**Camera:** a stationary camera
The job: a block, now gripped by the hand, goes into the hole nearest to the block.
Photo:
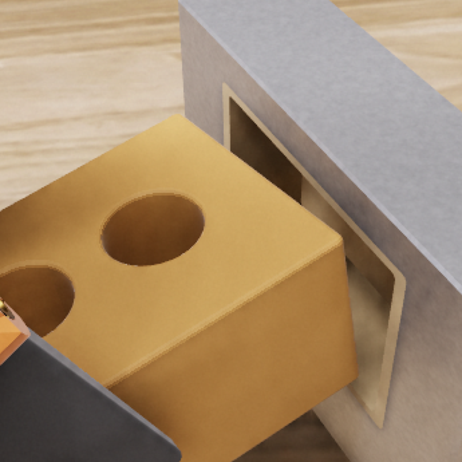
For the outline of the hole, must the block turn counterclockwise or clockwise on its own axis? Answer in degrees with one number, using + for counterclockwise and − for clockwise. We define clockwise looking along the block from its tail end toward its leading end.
-7
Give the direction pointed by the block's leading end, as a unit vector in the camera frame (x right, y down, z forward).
[0.85, -0.48, 0.23]
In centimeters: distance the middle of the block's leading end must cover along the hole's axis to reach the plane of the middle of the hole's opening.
0.61 cm
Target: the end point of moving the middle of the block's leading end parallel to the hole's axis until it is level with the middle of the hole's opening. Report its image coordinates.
(293, 227)
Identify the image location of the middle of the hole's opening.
(300, 251)
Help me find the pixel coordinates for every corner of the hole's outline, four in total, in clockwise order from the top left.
(229, 94), (395, 276), (374, 415), (231, 233)
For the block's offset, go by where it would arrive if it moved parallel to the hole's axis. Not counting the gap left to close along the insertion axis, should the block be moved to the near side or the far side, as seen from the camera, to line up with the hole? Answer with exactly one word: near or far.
far
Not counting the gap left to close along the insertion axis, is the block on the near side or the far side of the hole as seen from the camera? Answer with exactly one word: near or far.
near
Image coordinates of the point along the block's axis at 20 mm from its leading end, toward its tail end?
(183, 288)
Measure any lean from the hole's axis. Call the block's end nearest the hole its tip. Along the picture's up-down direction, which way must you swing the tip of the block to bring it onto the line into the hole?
Downward
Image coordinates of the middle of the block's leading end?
(267, 238)
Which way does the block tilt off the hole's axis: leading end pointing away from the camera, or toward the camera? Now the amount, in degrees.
0°
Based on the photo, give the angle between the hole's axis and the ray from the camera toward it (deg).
68
